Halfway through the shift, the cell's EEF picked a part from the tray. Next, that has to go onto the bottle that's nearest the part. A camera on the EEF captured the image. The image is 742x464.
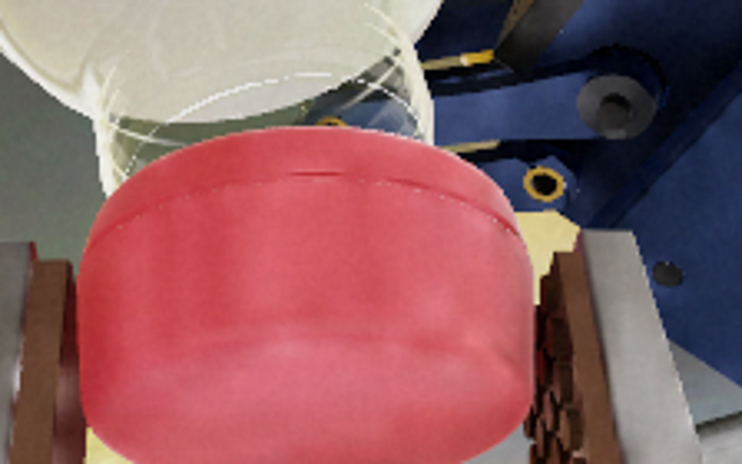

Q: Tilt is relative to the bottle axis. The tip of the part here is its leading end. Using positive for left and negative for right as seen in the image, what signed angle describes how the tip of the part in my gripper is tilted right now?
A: -10°
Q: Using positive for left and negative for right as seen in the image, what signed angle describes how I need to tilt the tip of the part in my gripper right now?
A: 10°
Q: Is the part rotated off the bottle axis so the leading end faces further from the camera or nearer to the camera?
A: nearer
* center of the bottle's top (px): (276, 181)
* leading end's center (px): (304, 228)
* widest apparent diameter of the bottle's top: 324 px
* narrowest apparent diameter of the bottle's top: 189 px
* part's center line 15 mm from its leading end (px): (308, 390)
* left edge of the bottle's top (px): (117, 219)
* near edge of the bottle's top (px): (252, 79)
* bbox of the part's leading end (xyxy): [94, 117, 512, 315]
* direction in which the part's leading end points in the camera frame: [-0.03, -0.80, 0.60]
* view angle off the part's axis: 62°
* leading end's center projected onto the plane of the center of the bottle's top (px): (292, 178)
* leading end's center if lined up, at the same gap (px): (288, 231)
